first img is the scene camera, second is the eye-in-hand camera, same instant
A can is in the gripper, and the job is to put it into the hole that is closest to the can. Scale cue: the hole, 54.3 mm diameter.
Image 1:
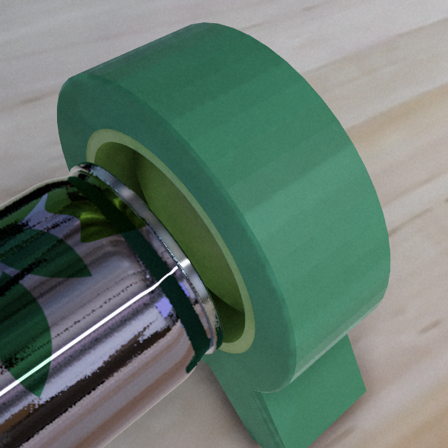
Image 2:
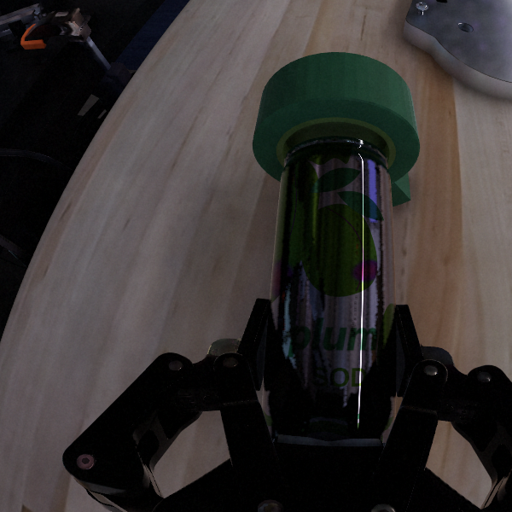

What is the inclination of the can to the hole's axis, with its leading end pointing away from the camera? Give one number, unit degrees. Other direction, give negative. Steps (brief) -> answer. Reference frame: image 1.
Leading end at [149, 258]
30 mm back along its center line: [30, 342]
If it were straight, that would be at [27, 337]
The difference has a component of 1.1 px further from the camera
At about 0.69 px/mm, that's 1.1 / 0.69 = 1.6 mm
Its back end leans asin(1.6 / 30) = 3° that way, so its leading end points nearer to the camera
Answer: -3

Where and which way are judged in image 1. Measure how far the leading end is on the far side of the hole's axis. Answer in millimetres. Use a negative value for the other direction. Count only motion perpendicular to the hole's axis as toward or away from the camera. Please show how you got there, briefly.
Image 1: leading end at [149, 258], hole at [166, 247]
Image 2: leading end at [336, 164], hole at [335, 156]
Let g be the gap along the axis, d the offset away from image 1's camera, and s the offset downward in image 1
s ≈ 0.0 mm
In image 1 it looks 4.5 mm out along the axis: 0.95 g + 0.33 d = 4.5
In image 2 it looks 0.1 mm across the axis (right is positive): -0.51 d + 0.86 s = 0.1
Solving: g = 4.8 mm, d = -0.2 mm
Answer: -0.2

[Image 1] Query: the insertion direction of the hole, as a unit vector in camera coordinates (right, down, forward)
[0.66, -0.51, 0.55]

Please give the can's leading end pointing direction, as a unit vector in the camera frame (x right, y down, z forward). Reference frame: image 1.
[0.67, -0.55, 0.50]

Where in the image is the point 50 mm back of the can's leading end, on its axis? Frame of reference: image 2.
[334, 262]

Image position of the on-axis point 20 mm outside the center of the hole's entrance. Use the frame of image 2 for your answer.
[335, 191]

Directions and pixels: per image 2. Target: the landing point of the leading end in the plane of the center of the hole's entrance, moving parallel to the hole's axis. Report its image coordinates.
[336, 156]

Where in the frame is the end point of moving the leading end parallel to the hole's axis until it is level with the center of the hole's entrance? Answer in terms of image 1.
[166, 247]

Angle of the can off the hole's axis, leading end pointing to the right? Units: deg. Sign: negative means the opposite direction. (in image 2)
0
